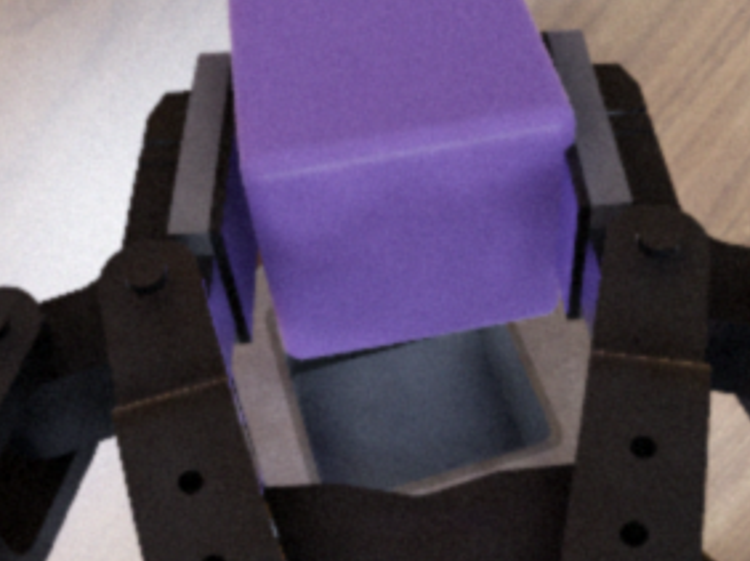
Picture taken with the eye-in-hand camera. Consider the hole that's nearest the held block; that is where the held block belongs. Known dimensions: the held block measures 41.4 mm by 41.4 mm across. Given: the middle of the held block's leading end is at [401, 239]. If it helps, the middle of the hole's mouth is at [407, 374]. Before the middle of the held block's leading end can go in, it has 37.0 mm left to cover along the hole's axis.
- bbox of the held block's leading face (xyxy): [264, 132, 560, 367]
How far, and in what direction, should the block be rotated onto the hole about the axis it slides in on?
6 degrees counterclockwise
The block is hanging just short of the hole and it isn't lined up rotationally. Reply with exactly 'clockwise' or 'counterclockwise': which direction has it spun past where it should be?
clockwise
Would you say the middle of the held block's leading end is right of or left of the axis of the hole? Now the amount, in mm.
right, 1 mm
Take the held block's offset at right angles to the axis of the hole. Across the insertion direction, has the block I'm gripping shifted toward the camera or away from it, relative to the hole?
It has shifted away from the camera.
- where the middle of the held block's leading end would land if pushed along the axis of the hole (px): [409, 358]
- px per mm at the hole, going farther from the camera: 4.7
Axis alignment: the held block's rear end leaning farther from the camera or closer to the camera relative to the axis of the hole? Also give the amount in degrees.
farther, 3°
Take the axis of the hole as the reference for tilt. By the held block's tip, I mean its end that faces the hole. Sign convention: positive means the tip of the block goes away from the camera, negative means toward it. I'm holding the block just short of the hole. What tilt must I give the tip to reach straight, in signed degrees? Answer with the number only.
3
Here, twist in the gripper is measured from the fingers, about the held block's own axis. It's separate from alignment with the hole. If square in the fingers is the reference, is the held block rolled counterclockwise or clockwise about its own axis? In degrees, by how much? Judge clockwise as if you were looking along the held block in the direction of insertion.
counterclockwise, 7°
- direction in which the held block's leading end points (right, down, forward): [-0.03, 0.71, 0.70]
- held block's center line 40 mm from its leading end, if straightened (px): [390, 55]
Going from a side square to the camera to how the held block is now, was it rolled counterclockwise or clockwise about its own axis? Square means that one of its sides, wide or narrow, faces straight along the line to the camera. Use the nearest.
counterclockwise
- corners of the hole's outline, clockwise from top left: [272, 312], [477, 259], [554, 438], [327, 505]
